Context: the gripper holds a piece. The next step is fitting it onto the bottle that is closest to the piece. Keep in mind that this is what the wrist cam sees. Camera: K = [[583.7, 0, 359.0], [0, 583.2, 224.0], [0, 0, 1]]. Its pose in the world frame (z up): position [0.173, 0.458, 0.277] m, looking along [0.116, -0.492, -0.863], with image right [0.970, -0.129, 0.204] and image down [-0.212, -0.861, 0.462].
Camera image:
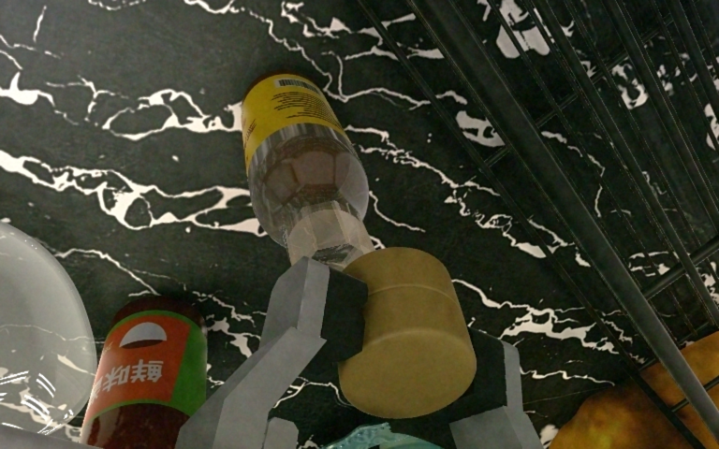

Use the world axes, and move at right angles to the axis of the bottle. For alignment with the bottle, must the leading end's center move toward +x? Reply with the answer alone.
No

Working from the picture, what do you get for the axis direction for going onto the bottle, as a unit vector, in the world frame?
[0.00, 0.00, -1.00]

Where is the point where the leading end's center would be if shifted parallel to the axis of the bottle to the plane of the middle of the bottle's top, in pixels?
x=378, y=263

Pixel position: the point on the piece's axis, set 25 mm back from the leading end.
x=408, y=374

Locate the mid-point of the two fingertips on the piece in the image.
x=400, y=307

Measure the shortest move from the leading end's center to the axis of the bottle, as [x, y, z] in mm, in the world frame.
[-11.1, -1.8, 0.0]

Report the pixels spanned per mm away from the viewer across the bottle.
3.1

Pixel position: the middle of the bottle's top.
x=338, y=278

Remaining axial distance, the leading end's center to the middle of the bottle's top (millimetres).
13.7 mm

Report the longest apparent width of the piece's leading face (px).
121 px

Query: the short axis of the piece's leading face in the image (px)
87 px

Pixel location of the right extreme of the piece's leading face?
x=450, y=276

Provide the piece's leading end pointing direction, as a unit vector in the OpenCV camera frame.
[-0.10, -0.60, 0.79]

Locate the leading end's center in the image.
x=391, y=292

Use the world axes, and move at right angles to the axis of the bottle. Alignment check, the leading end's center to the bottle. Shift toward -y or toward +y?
-y

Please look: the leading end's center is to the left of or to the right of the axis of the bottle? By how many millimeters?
Right, 11.3 mm

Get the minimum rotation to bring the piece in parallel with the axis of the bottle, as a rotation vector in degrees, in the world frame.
[-8, 7, 0]

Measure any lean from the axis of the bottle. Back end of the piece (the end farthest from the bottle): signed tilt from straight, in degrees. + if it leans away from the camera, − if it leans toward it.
7°

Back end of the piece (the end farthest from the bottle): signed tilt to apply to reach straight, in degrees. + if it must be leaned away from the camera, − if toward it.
-7°

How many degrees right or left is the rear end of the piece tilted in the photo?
8° left.

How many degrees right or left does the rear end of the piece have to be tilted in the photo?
8° right.
